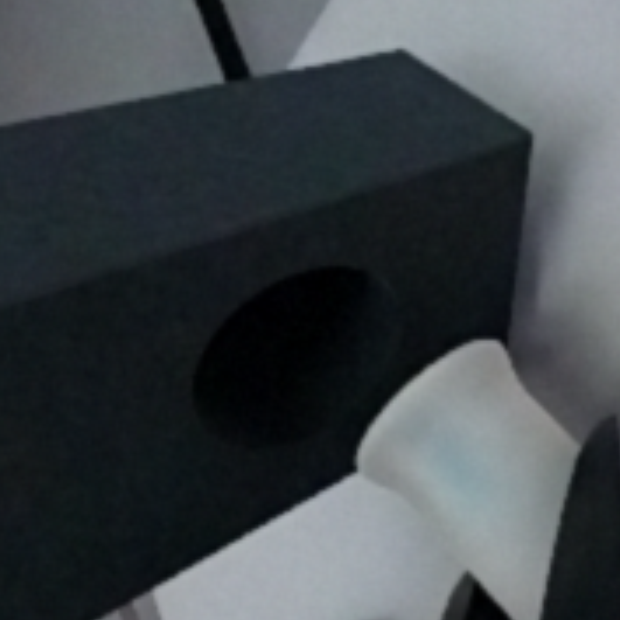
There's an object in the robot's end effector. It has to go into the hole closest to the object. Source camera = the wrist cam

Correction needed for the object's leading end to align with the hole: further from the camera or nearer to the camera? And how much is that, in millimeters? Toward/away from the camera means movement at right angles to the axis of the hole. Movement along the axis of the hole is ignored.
Nearer, 12 mm
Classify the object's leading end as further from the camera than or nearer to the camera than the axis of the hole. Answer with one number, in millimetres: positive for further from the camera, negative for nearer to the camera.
12
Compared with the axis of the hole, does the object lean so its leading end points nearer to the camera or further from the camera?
Nearer
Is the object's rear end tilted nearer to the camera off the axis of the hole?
No
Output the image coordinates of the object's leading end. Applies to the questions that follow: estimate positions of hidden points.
(430,405)
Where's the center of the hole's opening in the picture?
(308,362)
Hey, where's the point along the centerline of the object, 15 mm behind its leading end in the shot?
(494,473)
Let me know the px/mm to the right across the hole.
6.9
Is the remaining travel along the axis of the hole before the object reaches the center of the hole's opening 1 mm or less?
No
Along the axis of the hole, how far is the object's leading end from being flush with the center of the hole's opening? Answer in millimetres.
12 mm
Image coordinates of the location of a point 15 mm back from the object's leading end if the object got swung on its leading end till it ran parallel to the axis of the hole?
(490,468)
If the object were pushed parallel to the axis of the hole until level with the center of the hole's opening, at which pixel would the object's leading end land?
(387,359)
